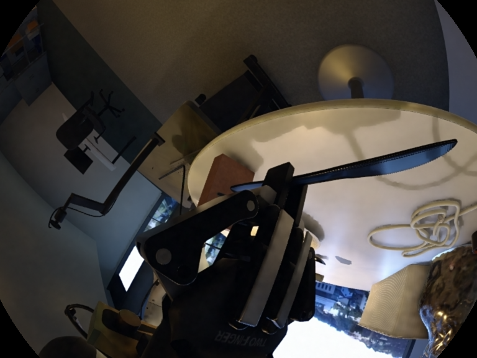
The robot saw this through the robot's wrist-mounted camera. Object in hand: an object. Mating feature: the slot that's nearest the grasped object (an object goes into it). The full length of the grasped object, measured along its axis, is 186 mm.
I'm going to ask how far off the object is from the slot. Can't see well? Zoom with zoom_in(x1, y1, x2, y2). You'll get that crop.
zoom_in(200, 150, 300, 250)
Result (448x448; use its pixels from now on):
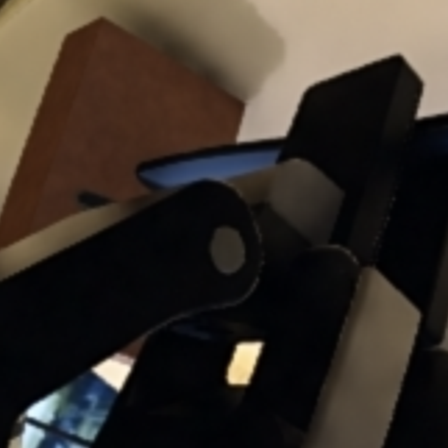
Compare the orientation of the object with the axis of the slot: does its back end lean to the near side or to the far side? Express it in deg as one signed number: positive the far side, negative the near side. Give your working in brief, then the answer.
Leading end at (152, 186)
50 mm back along its center line: (308, 161)
If it were straight, that would be at (306, 159)
The difference has a component of 1.2 px to the far side
At about 3.78 px/mm, that's 1.2 / 3.78 = 0.3 mm
Its back end leans asin(0.3 / 50) = 0° that way
So: 0
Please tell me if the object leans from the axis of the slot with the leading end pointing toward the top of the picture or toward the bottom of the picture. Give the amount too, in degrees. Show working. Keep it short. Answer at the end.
Leading end at (152, 186)
50 mm back along its center line: (308, 161)
If it were straight, that would be at (306, 159)
The difference has a component of 1.7 px toward the bottom of the picture
At about 5.45 px/mm, that's 1.7 / 5.45 = 0.3 mm
Its back end leans asin(0.3 / 50) = 0° that way
So: 0°
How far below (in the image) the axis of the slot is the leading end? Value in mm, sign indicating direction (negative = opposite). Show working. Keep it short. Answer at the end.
Leading end at (152, 186), slot at (114, 214)
Gap along the axis ≈ 22.5 mm
Pushed straight in, it lands at (102, 195)
Its miss has a component of 21.2 px toward the top of the picture
Scale that way ≈ 3.94 px/mm
Offset = 21.2 / 3.94 = 5.4 mm
So: -5.4
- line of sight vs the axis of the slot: 32°
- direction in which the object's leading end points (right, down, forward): [-0.59, 0.15, 0.79]
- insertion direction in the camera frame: [-0.58, 0.15, 0.80]
